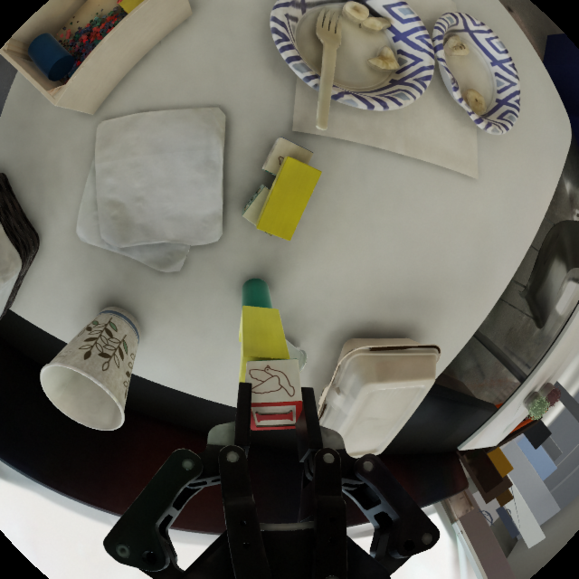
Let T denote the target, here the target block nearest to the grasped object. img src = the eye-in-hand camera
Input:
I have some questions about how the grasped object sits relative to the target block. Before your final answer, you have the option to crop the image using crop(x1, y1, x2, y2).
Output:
crop(210, 320, 340, 450)
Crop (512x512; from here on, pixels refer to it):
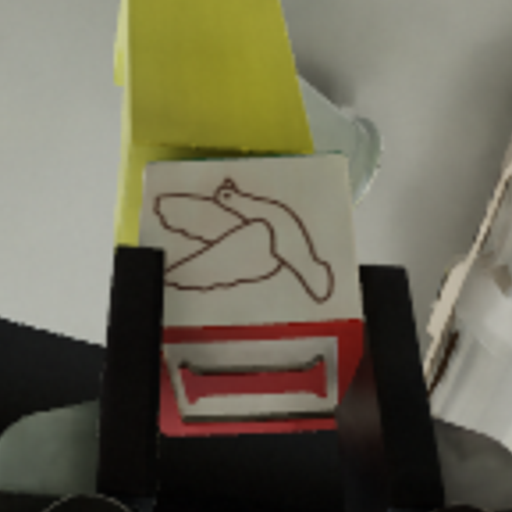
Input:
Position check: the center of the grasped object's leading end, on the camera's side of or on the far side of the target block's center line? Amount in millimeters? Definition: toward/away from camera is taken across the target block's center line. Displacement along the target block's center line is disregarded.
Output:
camera's side, 3 mm
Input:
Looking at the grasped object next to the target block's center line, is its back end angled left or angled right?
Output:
left
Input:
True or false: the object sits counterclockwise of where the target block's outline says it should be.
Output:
True.
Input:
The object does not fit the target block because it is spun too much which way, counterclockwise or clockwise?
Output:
counterclockwise
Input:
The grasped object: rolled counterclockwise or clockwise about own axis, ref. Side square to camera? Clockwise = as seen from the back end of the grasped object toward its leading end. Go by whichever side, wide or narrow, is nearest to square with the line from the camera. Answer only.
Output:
counterclockwise
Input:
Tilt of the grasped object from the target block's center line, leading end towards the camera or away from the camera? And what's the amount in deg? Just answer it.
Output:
towards, 4°
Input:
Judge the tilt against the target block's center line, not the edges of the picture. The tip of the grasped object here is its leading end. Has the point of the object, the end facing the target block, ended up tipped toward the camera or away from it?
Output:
Toward the camera
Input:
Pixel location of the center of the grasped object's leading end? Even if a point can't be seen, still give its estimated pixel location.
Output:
(251,220)
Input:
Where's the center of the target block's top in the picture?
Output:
(211,215)
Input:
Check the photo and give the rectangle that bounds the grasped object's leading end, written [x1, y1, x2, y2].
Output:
[143, 150, 347, 279]
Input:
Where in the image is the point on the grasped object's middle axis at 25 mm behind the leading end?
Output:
(254,355)
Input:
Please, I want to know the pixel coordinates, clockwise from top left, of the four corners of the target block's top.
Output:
(129,142), (318,153), (283,277), (113,270)
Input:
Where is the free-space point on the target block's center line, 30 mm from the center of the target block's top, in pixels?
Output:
(231,364)
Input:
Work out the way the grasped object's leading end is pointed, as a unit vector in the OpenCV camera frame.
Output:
[-0.05, -0.52, 0.85]
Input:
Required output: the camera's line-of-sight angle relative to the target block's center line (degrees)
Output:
46°
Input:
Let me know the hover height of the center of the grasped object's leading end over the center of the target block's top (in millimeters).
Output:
5 mm
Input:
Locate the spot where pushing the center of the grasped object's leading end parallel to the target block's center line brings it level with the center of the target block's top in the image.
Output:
(248,198)
